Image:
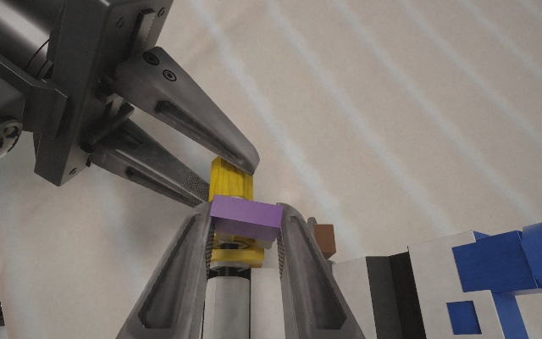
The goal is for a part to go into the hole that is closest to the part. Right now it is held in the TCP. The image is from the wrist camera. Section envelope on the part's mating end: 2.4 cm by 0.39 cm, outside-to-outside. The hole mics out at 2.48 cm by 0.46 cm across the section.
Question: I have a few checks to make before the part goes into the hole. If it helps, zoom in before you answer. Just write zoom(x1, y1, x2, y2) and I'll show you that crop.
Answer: zoom(170, 160, 330, 320)
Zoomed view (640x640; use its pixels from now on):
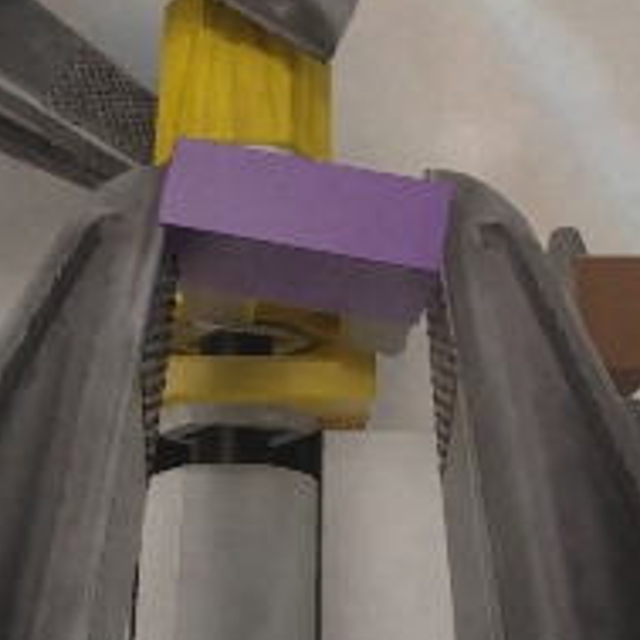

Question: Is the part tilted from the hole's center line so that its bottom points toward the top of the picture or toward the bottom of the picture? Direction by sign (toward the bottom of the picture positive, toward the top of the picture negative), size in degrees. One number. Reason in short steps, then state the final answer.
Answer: Bottom at (295, 328)
30 mm back along its center line: (302, 247)
If it were straight, that would be at (302, 245)
The difference has a component of 2.0 px toward the bottom of the picture
At about 10.49 px/mm, that's 2.0 / 10.49 = 0.2 mm
Its tail end leans asin(0.2 / 30) = 0° that way
Final answer: 0

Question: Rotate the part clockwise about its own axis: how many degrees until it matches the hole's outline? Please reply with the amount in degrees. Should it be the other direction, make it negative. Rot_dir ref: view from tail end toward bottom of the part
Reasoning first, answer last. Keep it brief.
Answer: Across its bottom, its midline runs from (196, 311) to (394, 346)
Matched to the hole, that would run from (194, 328) to (395, 329)
So it's rolled about 10° clockwise
Final answer: -10

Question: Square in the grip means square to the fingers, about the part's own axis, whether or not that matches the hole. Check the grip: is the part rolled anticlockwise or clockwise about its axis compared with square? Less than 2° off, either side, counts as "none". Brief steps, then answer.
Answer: Across its bottom, its midline runs from (196, 311) to (394, 346)
Square in the fingers, that would run from (194, 326) to (395, 330)
So it's rolled about 9° clockwise
Final answer: clockwise

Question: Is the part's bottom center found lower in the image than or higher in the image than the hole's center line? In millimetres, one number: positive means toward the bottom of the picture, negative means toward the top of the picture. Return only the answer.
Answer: -0.3

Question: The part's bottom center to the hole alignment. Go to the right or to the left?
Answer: left
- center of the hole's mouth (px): (233, 331)
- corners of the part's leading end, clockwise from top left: (199, 299), (396, 334), (392, 358), (194, 322)
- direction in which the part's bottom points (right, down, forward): [-0.09, 0.44, 0.89]
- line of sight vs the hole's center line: 14°

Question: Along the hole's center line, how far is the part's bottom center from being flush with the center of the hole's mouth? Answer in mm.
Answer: Hard to tell when looking along the axis: about 0 to 13 mm. A side view would help.
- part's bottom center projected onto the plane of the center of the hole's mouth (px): (295, 330)
